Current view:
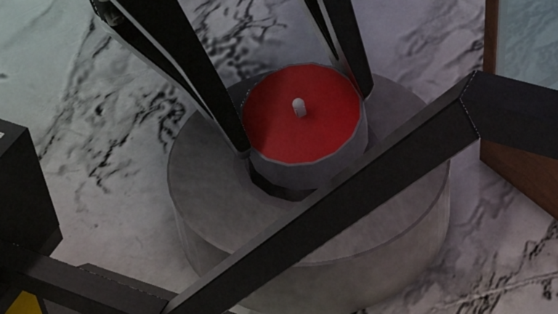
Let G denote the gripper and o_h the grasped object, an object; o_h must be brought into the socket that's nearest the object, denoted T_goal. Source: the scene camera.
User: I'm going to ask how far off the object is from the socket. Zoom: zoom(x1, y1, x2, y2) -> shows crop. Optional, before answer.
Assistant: zoom(170, 60, 420, 310)
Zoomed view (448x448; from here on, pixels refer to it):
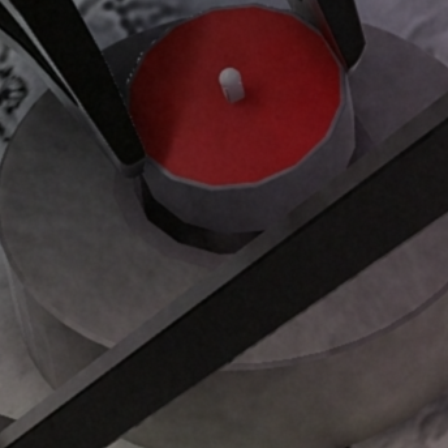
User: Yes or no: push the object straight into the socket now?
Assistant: No. Tilt the object's tail end 5° to the right and 12° further from the camera, pivoting on its leading end. Move the object 1 mm to the left and 2 mm nearer to the camera. Then push it straight in.
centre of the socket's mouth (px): [245, 172]
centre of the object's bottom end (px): [246, 139]
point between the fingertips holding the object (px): [246, 117]
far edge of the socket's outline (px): [237, 95]
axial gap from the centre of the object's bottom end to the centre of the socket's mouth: 6 mm
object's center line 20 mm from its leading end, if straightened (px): [237, 53]
